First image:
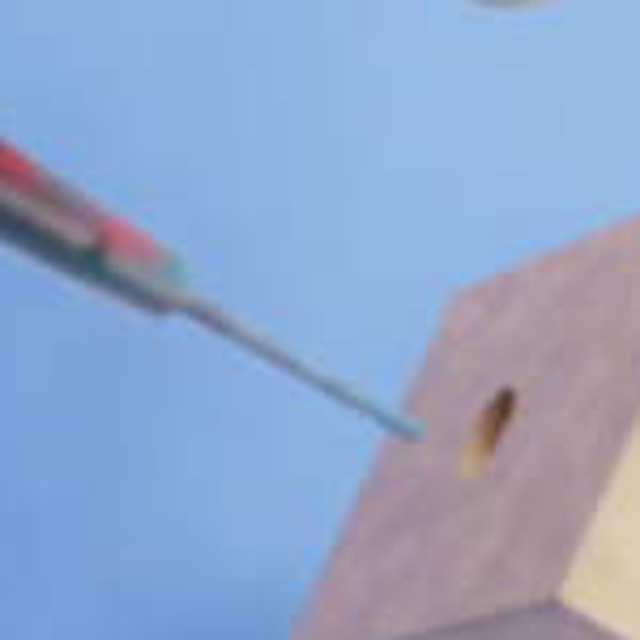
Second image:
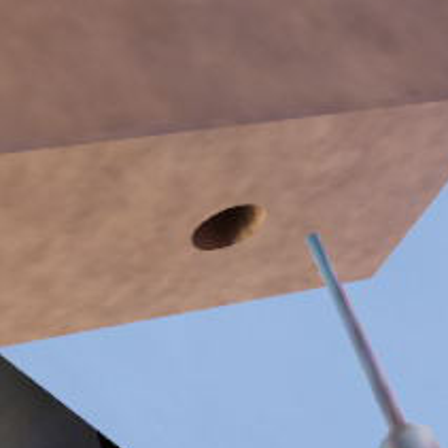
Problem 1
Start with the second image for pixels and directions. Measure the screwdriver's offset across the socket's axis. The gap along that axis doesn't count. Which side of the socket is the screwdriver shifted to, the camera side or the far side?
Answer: The far side, 3.6 mm.
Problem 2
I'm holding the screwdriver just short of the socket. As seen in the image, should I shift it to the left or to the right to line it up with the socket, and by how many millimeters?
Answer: To the left, 6.1 mm
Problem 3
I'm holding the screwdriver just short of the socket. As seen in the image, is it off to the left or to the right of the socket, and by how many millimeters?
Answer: To the right, 6.1 mm
